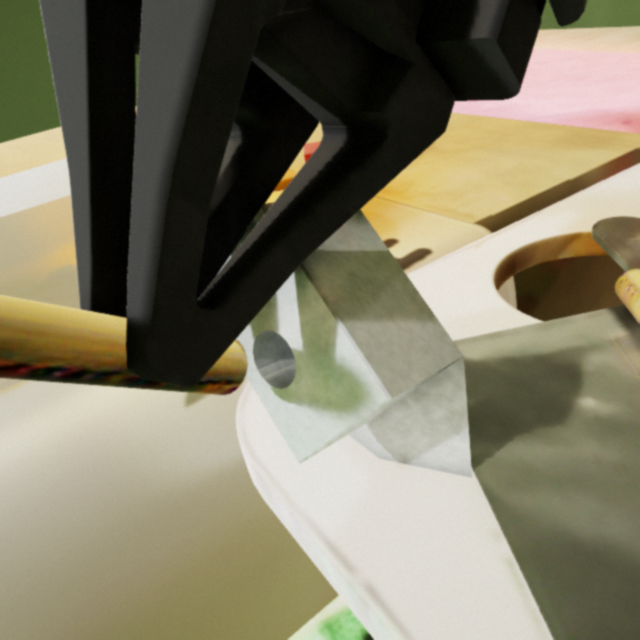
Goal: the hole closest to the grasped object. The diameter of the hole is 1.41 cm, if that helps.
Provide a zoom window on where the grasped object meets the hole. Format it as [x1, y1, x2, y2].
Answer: [30, 200, 340, 510]
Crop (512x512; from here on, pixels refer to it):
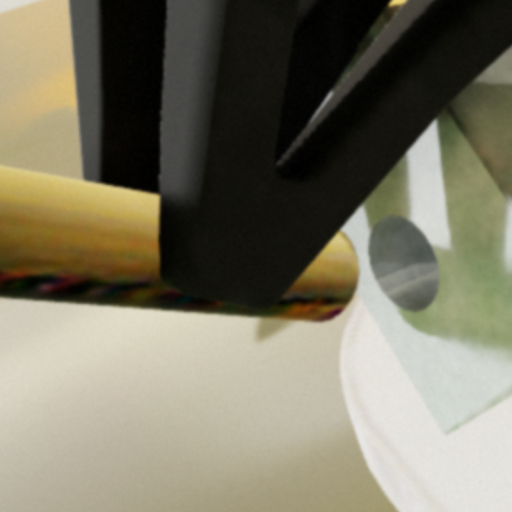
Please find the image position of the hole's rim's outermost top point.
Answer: [383, 216]
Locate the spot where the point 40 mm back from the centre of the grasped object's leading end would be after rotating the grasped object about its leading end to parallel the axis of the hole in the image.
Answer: [30, 392]
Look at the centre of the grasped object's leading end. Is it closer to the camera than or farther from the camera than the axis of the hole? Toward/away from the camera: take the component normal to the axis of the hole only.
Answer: Closer
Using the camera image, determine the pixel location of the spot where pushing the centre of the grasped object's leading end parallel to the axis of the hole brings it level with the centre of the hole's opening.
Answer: [401, 245]
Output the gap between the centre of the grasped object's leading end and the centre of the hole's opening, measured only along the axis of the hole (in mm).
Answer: 13.4 mm
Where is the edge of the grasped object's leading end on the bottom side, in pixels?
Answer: [335, 321]
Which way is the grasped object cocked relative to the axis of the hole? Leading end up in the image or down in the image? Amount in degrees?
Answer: Down, 20 deg
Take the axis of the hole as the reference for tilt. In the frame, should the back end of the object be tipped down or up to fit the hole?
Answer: down
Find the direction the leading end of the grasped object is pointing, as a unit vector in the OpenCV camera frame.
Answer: [0.59, 0.15, 0.79]
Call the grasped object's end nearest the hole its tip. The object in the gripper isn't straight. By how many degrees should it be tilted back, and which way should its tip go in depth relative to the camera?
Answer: 13°, tip toward the camera
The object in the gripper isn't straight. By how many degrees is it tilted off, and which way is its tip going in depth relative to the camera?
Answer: 13°, tip away from the camera
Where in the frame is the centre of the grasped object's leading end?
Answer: [328, 274]
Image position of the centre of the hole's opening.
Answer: [402, 263]
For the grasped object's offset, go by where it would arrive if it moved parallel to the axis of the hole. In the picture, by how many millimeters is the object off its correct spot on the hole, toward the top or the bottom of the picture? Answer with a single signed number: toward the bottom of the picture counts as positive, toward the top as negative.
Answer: -2.4 mm
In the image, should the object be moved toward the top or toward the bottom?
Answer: Bottom
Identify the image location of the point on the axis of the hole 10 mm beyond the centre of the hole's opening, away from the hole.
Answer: [349, 285]
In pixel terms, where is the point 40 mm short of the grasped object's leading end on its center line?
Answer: [42, 237]
